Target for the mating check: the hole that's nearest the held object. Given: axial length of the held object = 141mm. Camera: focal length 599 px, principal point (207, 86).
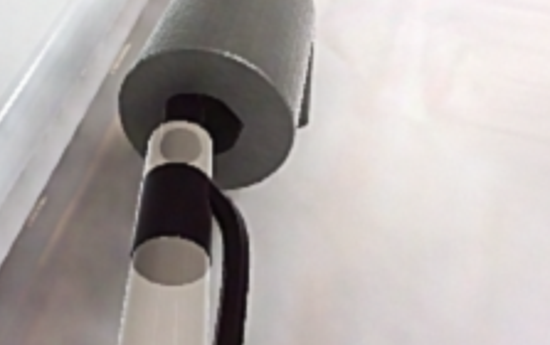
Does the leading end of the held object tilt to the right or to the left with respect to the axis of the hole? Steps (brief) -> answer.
Leading end at (184, 107)
30 mm back along its center line: (172, 239)
If it were straight, that would be at (129, 234)
The difference has a component of 41.3 px to the right
At about 7.05 px/mm, that's 41.3 / 7.05 = 5.9 mm
Its rear end leans asin(5.9 / 30) = 11° that way, so its leading end points to the left
Answer: Left
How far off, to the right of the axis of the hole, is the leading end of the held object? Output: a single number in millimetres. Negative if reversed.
-4.5
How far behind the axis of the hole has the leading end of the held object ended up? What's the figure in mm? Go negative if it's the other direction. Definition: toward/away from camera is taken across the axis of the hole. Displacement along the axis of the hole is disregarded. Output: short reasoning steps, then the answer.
Leading end at (184, 107), hole at (203, 125)
Gap along the axis ≈ 1.3 mm
Pushed straight in, it lands at (185, 103)
Its miss has a component of 13.7 px toward the viewer
Scale that way ≈ 4.07 px/mm
Offset = 13.7 / 4.07 = 3.4 mm
Answer: -3.4
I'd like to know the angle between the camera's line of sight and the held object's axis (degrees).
39
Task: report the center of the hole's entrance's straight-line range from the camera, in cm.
11.2 cm
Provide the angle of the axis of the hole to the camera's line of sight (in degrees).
42
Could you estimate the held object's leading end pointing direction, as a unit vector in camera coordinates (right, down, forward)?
[0.03, -0.59, 0.80]
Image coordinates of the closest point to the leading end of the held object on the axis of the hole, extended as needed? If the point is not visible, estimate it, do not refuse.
(201, 129)
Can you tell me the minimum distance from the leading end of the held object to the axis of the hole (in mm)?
5.6
